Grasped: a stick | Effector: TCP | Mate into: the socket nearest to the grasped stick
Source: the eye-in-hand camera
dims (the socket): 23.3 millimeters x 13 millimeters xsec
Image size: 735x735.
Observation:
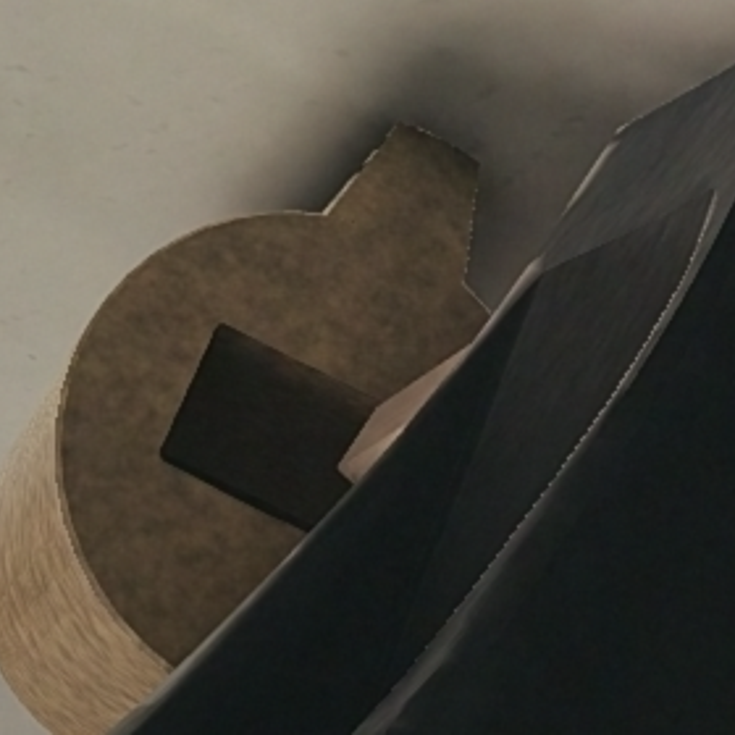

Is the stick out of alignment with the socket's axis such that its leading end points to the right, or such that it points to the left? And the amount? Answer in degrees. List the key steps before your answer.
Leading end at (437, 508)
10 mm back along its center line: (504, 470)
If it were straight, that would be at (483, 480)
The difference has a component of 23.3 px to the right
At about 12.3 px/mm, that's 23.3 / 12.3 = 1.9 mm
Its rear end leans asin(1.9 / 10) = 11° that way, so its leading end points to the left
=> 11° left

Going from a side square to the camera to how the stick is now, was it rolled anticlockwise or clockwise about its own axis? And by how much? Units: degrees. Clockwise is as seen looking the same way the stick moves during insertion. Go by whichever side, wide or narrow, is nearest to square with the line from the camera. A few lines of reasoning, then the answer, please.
Across its leading end, its midline runs from (355, 436) to (517, 580)
Square to the camera, that would run from (383, 411) to (491, 608)
So it's rolled about 24° anticlockwise
=> 24° anticlockwise

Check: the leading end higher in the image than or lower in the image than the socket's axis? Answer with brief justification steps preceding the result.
Leading end at (437, 508), socket at (315, 451)
Gap along the axis ≈ 4.6 mm
Pushed straight in, it lands at (417, 521)
Its miss has a component of 61.3 px toward the bottom of the picture
Scale that way ≈ 12.09 px/mm
Offset = 61.3 / 12.09 = 5.1 mm
=> Lower

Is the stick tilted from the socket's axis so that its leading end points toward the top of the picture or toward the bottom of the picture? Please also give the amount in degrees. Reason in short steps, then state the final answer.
Leading end at (437, 508)
10 mm back along its center line: (504, 470)
If it were straight, that would be at (483, 480)
The difference has a component of 12.5 px toward the top of the picture
At about 13.05 px/mm, that's 12.5 / 13.05 = 1.0 mm
Its rear end leans asin(1.0 / 10) = 6° that way, so its leading end points toward the bottom of the picture
=> 6° down

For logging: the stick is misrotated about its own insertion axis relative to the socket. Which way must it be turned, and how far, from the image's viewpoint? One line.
counterclockwise 13 degrees

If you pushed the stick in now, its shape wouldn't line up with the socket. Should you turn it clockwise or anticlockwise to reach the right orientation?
Turn it anticlockwise.

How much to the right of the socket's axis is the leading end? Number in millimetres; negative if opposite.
+8.9

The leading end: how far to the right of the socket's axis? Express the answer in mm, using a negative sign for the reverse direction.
+8.9

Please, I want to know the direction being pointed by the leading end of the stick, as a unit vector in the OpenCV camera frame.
[-0.50, 0.45, 0.74]

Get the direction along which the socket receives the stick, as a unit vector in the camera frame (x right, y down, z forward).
[-0.33, 0.40, 0.85]

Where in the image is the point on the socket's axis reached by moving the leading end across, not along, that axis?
(331, 437)

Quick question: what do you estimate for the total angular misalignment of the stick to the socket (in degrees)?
12

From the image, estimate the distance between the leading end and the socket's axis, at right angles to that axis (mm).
10.2
